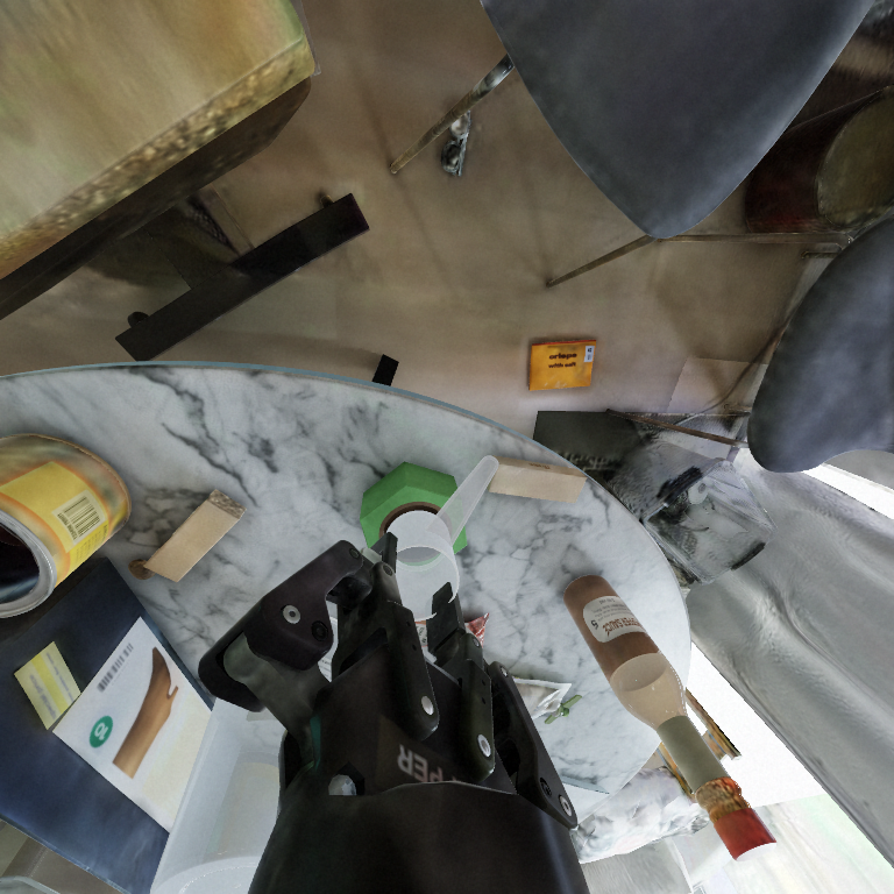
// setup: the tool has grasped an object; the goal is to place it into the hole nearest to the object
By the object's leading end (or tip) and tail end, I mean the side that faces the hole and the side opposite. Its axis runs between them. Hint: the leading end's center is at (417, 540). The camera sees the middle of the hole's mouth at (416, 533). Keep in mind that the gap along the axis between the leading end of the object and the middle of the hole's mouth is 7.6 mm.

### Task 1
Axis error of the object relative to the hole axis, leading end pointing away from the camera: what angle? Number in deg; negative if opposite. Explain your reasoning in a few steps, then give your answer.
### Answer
Leading end at (417, 540)
30 mm back along its center line: (417, 564)
If it were straight, that would be at (420, 572)
The difference has a component of 7.5 px toward the camera
At about 1.25 px/mm, that's 7.5 / 1.25 = 6.0 mm
Its tail end leans asin(6.0 / 30) = 12° that way, so its leading end points away from the camera
=> +12
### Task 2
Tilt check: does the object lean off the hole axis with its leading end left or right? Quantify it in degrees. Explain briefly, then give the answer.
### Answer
Leading end at (417, 540)
30 mm back along its center line: (417, 564)
If it were straight, that would be at (420, 572)
The difference has a component of 2.1 px left
At about 1.67 px/mm, that's 2.1 / 1.67 = 1.3 mm
Its tail end leans asin(1.3 / 30) = 2° that way, so its leading end points right
=> Right, 2°
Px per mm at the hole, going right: 1.4
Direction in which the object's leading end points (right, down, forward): [-0.09, -0.23, 0.97]
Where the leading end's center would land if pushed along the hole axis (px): (416, 532)
